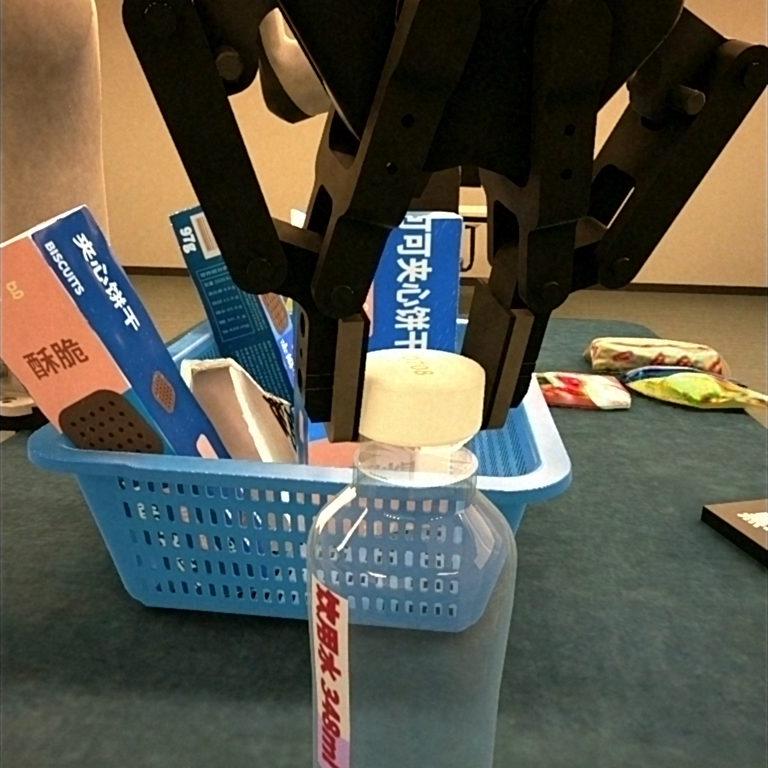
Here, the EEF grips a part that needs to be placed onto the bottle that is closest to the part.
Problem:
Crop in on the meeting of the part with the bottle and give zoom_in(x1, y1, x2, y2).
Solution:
zoom_in(310, 340, 510, 540)
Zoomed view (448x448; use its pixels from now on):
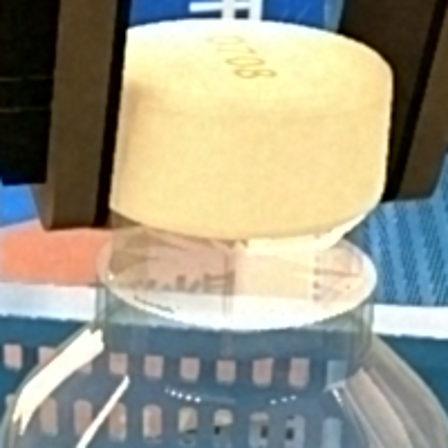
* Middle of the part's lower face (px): (233,186)
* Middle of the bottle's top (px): (238,206)
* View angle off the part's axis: 69 deg
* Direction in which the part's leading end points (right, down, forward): [-0.03, 0.95, 0.31]
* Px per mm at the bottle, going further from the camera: 3.0
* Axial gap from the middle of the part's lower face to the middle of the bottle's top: 1.6 mm
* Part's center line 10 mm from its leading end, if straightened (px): (236,108)
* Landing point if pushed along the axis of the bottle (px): (232,198)

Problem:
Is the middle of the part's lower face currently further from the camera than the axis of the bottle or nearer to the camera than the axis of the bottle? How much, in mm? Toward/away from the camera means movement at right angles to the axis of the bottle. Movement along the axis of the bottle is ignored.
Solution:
2.3 mm further
